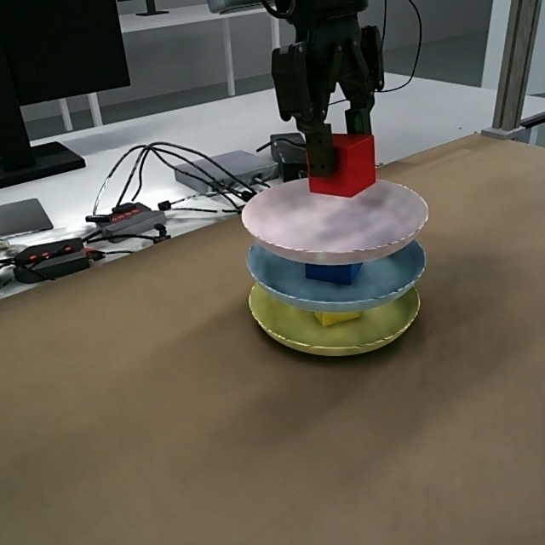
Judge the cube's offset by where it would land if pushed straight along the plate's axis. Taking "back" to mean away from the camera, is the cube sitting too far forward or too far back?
too far back

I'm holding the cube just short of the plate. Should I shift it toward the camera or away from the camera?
I should shift it toward the camera.

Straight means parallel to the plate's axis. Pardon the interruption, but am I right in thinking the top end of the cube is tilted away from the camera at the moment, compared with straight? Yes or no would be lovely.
Yes

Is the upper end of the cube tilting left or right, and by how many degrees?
Left, 4.5 degrees

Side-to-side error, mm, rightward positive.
10.3 mm

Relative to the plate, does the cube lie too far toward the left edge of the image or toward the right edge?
It lies too far toward the right edge.
